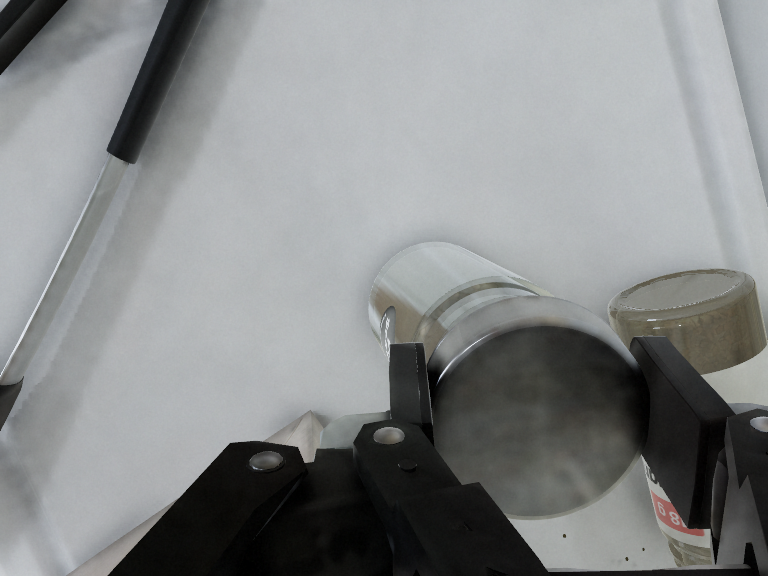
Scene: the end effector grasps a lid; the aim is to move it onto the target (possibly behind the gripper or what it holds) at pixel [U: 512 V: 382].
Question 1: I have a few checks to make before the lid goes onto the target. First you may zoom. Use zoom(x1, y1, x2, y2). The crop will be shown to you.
zoom(340, 250, 660, 570)
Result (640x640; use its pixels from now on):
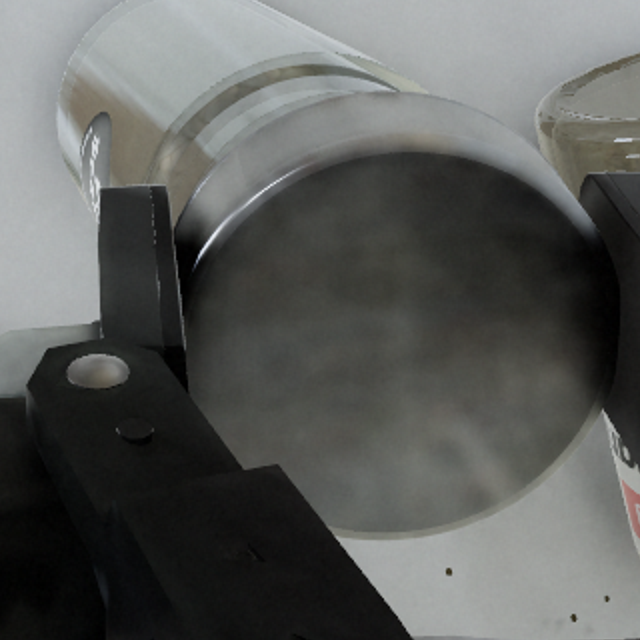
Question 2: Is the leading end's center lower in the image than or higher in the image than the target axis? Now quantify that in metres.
Lower, 0.0002 m
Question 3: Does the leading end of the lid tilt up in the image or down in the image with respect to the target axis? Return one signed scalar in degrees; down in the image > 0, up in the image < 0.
-9
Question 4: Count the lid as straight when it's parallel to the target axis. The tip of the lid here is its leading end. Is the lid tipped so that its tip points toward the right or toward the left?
Its tip points toward the right.
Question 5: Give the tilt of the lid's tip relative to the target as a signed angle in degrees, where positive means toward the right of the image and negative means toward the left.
+7°
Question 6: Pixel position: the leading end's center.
(373, 291)
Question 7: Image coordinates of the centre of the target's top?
(344, 264)
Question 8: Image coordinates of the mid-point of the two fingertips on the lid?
(368, 260)
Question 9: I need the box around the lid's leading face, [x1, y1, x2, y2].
[160, 88, 586, 477]
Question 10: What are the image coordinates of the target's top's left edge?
(169, 271)
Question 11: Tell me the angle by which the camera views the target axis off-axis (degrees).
23°
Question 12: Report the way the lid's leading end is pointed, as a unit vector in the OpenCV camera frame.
[-0.01, -0.32, 0.95]
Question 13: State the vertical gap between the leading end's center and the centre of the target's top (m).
0.0094 m
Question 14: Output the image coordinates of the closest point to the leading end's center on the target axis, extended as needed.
(370, 289)
